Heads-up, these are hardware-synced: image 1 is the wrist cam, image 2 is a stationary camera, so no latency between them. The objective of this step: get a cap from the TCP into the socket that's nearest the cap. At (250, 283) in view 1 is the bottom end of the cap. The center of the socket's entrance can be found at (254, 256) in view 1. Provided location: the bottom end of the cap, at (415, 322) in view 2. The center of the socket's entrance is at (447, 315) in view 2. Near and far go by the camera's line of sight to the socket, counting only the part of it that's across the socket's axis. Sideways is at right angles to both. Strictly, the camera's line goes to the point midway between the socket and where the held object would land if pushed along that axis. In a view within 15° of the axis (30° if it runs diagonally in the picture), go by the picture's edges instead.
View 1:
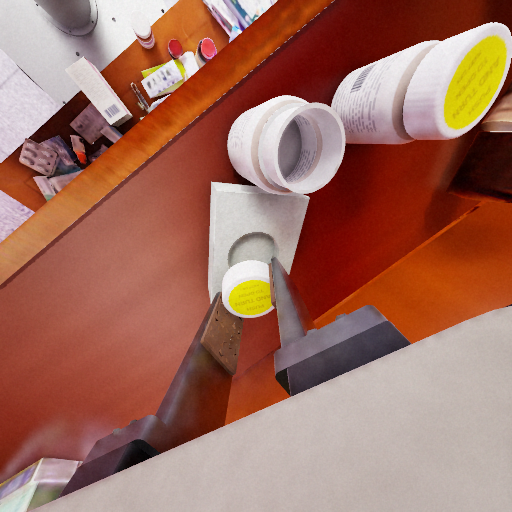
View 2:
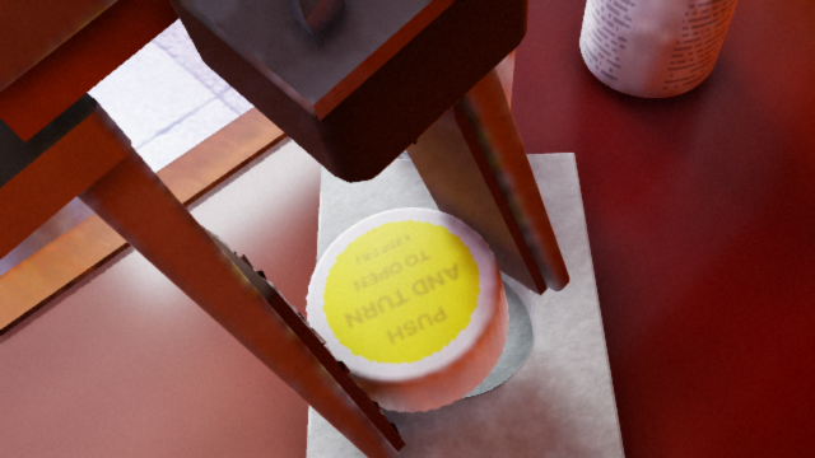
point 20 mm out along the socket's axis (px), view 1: (262, 271)
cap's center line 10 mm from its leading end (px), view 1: (251, 293)
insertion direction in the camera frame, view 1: [-0.30, -0.49, 0.82]
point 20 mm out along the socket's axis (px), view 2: (446, 269)
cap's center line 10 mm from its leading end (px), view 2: (405, 300)
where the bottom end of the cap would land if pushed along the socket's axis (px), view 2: (418, 360)
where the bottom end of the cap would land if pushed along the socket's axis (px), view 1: (243, 269)

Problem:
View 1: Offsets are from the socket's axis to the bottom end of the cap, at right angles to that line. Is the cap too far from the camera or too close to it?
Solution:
Too far from the camera, by 5.9 mm.

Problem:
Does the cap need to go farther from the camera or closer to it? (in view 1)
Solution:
Closer to the camera, by 5.9 mm.

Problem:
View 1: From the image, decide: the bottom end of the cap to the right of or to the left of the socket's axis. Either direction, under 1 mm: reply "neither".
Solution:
left

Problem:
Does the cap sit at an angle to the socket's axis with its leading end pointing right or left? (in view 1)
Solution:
right
